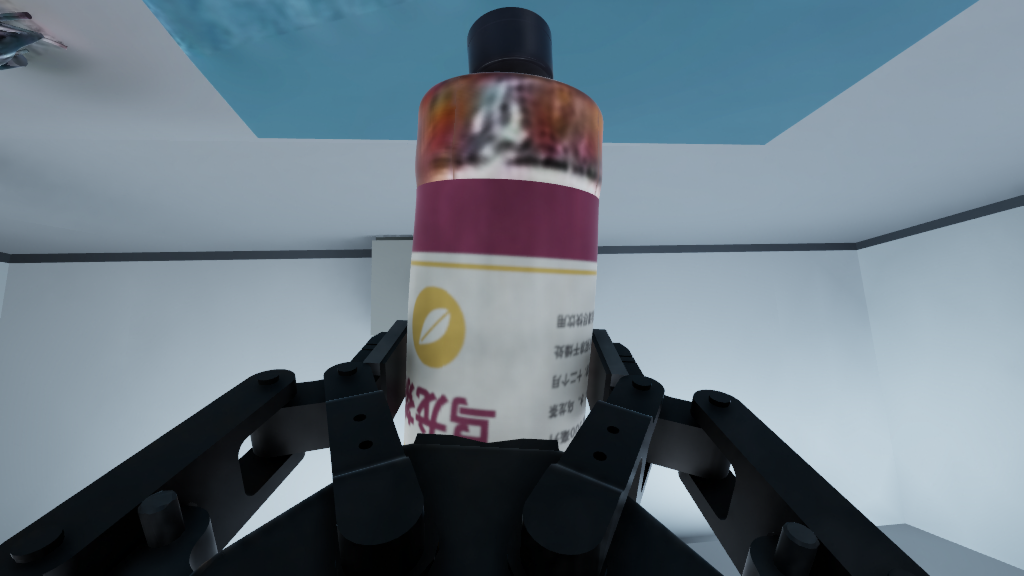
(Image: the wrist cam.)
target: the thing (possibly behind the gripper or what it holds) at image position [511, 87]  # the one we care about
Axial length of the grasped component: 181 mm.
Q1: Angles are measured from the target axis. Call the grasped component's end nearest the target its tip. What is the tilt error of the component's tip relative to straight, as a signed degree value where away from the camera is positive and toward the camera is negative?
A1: -12°
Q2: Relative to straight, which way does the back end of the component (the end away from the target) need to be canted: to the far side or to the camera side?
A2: Camera side
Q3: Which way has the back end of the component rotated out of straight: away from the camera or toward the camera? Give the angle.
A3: Away from the camera, 12°
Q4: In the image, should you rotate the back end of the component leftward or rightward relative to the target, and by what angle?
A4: Rightward, 6°
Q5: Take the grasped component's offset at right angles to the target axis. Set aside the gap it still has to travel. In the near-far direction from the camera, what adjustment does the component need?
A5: Move it farther from the camera.
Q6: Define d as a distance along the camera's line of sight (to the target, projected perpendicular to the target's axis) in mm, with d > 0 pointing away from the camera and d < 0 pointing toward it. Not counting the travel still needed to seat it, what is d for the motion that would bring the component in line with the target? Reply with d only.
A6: 3
